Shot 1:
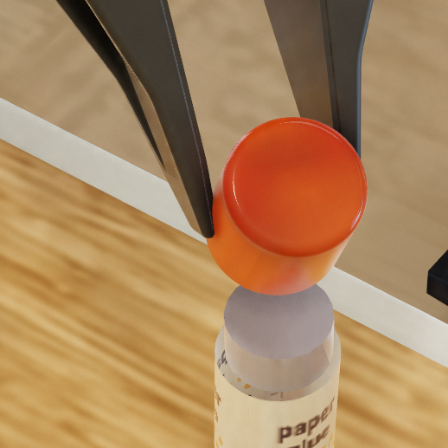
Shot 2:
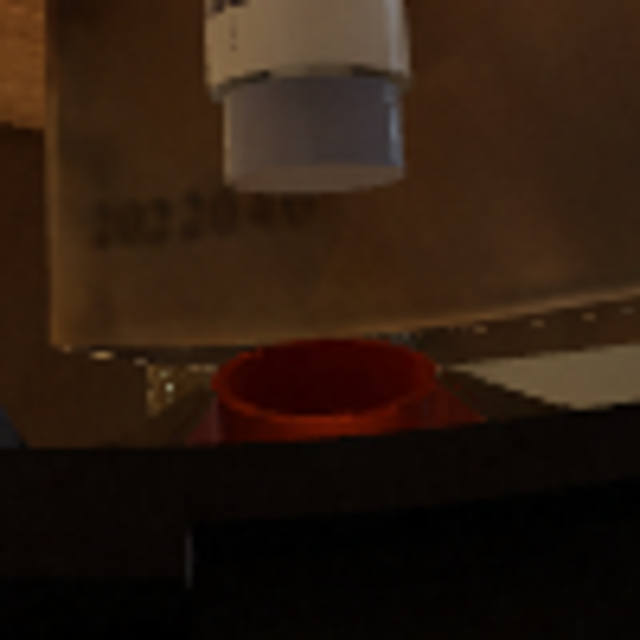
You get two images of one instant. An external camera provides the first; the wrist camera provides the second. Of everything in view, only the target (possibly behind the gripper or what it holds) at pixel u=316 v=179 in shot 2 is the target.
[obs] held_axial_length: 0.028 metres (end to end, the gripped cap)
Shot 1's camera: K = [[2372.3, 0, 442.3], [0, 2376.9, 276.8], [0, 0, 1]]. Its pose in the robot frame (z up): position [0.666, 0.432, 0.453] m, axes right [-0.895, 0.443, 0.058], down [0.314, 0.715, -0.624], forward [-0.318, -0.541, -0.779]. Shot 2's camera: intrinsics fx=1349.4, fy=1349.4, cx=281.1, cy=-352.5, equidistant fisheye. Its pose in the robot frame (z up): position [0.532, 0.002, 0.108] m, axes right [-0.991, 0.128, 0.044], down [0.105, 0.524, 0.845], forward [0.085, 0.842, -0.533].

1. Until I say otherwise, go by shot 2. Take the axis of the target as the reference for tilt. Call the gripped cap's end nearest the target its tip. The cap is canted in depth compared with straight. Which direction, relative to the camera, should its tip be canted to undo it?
Away from the camera
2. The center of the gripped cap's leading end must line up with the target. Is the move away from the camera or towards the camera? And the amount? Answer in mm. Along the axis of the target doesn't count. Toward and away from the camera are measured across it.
Away, 2 mm
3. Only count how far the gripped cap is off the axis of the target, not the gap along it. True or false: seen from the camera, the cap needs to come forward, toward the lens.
False
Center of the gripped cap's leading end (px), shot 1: (274, 227)
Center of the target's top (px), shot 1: (279, 315)
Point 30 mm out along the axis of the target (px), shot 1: (279, 217)
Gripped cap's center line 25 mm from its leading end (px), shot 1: (292, 188)
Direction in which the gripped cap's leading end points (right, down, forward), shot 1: [-0.19, 0.26, 0.95]
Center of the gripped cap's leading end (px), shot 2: (324, 376)
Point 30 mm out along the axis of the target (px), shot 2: (329, 418)
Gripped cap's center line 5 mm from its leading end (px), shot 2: (326, 413)
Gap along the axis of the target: 25 mm
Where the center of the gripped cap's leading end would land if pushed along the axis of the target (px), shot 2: (314, 177)
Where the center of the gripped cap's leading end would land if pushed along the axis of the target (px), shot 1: (274, 307)
